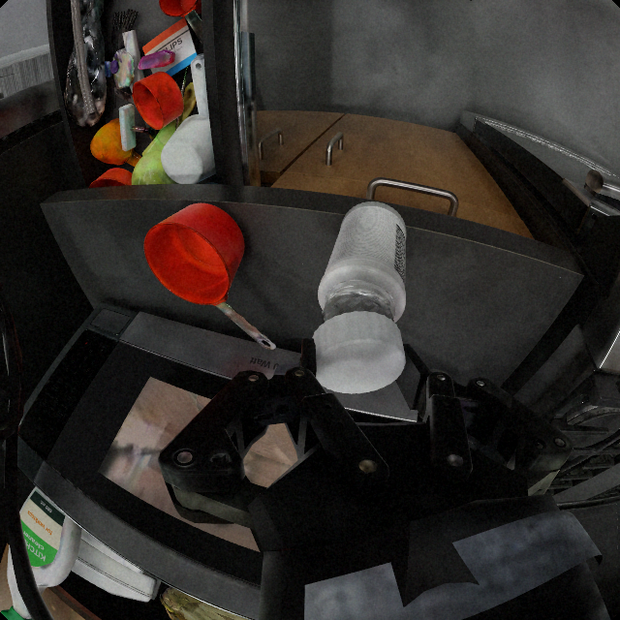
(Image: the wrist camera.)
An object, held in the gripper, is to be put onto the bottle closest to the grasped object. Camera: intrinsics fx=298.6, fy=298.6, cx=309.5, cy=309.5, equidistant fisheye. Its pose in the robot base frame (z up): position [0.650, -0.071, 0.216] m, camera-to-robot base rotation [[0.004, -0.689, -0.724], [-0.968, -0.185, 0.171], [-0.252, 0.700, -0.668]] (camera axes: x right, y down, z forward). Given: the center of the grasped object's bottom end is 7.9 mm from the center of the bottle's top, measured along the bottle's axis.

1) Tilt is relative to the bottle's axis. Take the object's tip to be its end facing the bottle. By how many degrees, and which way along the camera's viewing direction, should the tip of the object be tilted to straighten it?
2° toward the camera

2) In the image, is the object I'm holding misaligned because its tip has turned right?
No

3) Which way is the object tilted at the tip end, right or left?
Left

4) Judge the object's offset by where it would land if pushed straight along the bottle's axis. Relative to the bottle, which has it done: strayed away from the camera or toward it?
away

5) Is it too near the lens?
No

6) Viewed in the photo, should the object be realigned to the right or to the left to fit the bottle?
Left

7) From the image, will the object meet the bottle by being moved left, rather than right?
Yes

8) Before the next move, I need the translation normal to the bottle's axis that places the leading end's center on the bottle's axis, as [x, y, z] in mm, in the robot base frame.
[10.9, 1.9, 0.0]

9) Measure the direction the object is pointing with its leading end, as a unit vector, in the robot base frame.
[-0.04, 0.24, -0.97]
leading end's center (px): (356, 343)
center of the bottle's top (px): (357, 319)
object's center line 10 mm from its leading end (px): (357, 357)
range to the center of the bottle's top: 16.7 cm
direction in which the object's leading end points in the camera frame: [0.01, -0.70, 0.72]
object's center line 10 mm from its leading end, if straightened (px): (353, 357)
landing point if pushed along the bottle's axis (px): (358, 332)
